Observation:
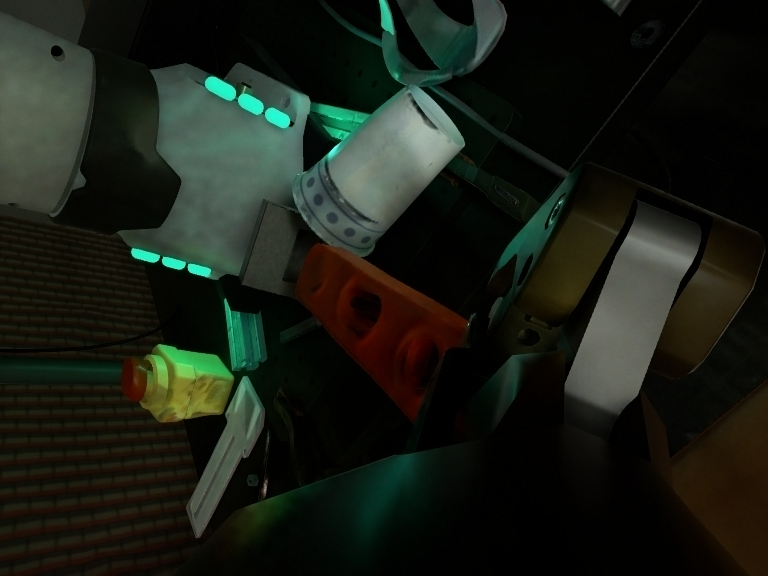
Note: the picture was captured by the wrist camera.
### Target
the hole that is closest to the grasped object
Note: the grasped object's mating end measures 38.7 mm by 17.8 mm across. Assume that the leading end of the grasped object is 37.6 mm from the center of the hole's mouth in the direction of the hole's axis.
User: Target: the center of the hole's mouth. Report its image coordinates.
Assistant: (303, 257)
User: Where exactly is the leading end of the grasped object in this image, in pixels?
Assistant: (314, 269)
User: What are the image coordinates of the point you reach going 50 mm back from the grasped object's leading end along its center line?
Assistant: (349, 296)
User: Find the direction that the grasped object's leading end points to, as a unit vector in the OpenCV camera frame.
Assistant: [-0.49, -0.33, 0.80]
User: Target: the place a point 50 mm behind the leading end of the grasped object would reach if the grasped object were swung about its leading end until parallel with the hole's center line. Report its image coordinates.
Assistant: (333, 289)
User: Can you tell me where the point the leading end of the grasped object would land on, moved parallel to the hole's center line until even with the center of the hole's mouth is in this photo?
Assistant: (303, 257)
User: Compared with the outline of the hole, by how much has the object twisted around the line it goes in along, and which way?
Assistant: Clockwise, 2°.
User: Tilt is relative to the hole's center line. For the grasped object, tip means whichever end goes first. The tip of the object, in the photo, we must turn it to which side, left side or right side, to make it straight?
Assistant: right
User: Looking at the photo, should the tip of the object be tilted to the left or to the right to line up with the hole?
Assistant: To the right.
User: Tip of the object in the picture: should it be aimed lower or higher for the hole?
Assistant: lower
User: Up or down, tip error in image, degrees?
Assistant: Up 6°
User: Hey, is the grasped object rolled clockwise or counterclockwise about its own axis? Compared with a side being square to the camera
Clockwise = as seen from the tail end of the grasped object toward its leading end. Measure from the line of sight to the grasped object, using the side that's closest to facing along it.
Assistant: counterclockwise
